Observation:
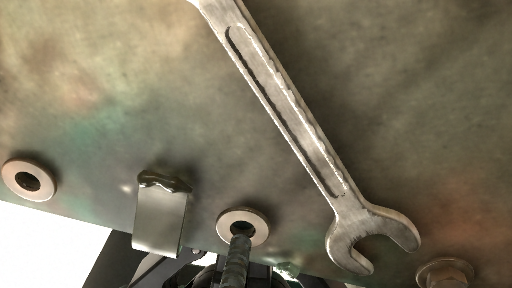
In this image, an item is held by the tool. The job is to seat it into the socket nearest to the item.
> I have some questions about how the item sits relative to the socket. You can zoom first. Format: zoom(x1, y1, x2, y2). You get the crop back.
zoom(200, 168, 320, 288)
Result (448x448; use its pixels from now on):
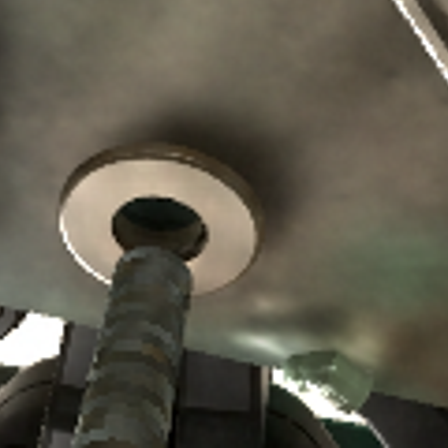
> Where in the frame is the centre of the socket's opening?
(159, 230)
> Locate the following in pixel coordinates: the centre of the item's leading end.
(153, 275)
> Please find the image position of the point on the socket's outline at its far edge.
(153, 264)
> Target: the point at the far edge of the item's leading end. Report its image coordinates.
(147, 307)
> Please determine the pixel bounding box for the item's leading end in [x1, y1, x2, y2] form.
[113, 242, 193, 308]
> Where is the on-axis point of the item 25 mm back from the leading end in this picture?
(122, 432)
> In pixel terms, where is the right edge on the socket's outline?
(208, 240)
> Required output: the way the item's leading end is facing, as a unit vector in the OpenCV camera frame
[0.09, -0.42, 0.90]
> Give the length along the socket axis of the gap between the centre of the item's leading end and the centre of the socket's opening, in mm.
4.7 mm
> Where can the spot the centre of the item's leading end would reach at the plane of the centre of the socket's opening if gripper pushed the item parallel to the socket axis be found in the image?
(159, 244)
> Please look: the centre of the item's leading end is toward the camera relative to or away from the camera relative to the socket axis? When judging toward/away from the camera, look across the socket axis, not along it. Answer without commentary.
away
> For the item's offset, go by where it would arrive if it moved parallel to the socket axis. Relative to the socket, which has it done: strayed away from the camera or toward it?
away
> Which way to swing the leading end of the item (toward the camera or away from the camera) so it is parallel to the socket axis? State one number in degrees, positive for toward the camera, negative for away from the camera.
10
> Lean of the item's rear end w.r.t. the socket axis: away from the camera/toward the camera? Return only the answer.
toward
